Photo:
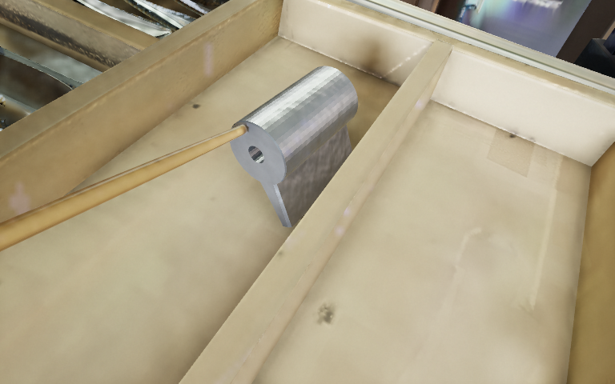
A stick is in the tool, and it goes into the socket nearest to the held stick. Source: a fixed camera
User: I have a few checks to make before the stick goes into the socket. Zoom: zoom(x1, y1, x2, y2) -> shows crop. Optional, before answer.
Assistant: zoom(150, 60, 270, 180)
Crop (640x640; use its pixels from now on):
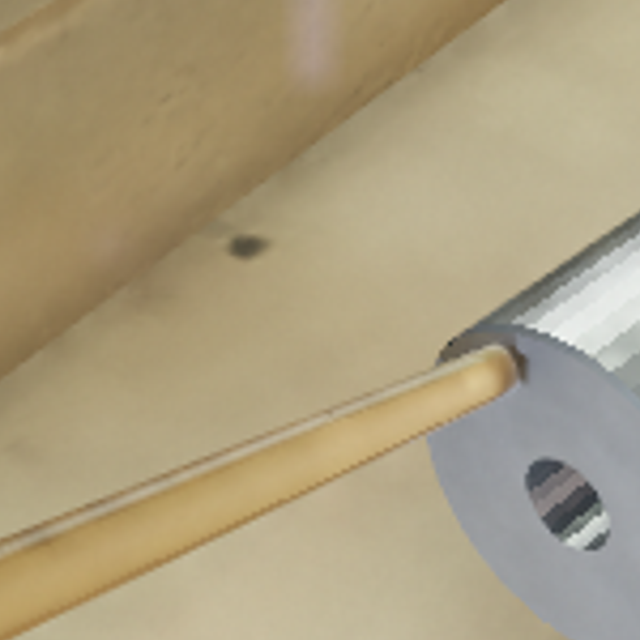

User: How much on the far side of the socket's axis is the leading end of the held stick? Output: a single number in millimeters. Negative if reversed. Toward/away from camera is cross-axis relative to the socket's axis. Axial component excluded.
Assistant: -5

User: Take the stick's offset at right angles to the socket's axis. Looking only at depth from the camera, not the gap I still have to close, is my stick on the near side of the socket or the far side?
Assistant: It's on the near side.
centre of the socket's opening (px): (567, 505)

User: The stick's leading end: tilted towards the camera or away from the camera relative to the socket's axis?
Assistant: towards
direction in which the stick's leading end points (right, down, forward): [0.70, -0.43, 0.56]
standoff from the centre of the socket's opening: 1 mm
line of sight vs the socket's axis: 56°

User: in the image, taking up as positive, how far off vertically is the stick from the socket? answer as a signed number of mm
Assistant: +9 mm

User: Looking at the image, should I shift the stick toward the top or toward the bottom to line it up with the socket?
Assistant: Shift it toward the bottom of the image.
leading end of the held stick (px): (503, 368)
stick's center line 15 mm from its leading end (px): (302, 456)
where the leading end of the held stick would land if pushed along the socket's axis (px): (513, 361)
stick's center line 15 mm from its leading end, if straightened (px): (331, 490)
